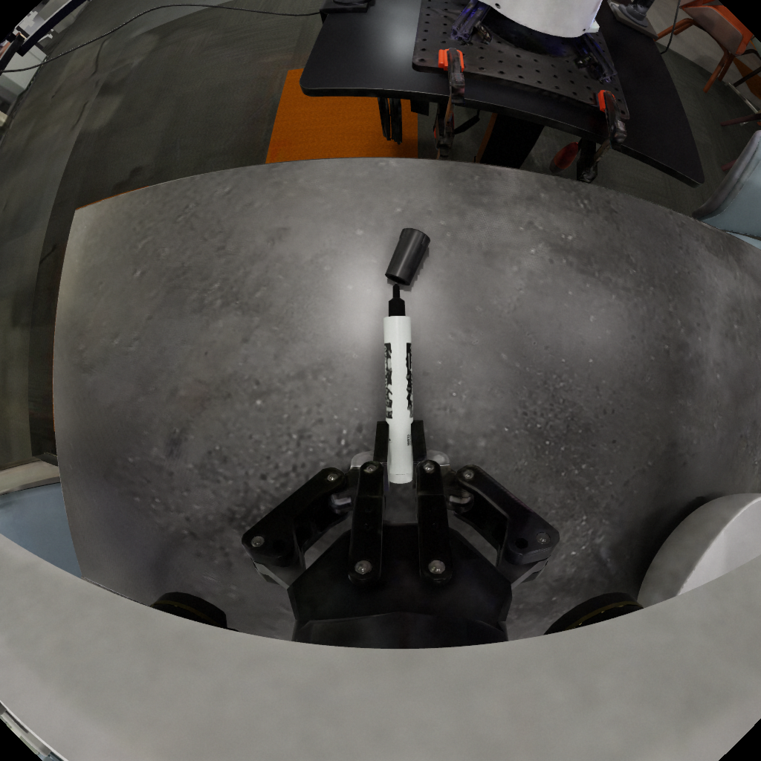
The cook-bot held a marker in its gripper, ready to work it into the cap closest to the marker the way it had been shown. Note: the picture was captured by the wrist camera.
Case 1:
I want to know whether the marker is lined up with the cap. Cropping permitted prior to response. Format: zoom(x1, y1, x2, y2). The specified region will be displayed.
zoom(330, 260, 430, 360)
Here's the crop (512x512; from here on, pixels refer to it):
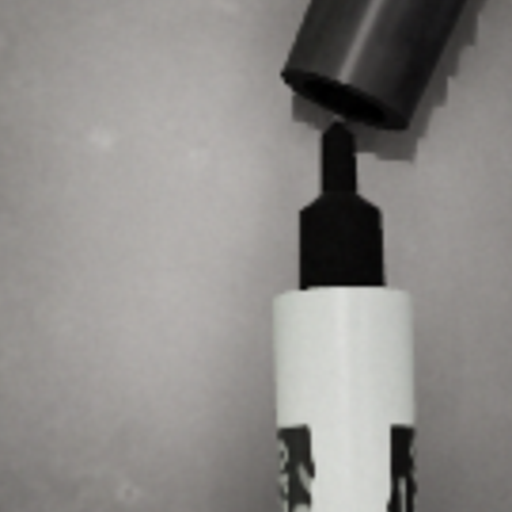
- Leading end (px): [336, 118]
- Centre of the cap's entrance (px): [344, 100]
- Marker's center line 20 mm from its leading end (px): [342, 289]
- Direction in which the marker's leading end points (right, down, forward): [-0.02, -1.00, -0.03]
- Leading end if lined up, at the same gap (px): [335, 122]
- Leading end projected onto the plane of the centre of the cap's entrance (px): [346, 97]
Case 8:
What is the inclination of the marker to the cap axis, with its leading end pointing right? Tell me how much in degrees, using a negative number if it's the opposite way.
-24.1
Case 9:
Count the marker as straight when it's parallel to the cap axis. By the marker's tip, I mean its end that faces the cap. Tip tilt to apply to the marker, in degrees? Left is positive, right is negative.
-24.1°
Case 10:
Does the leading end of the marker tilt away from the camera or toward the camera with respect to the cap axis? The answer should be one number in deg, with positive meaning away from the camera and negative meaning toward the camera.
2.7
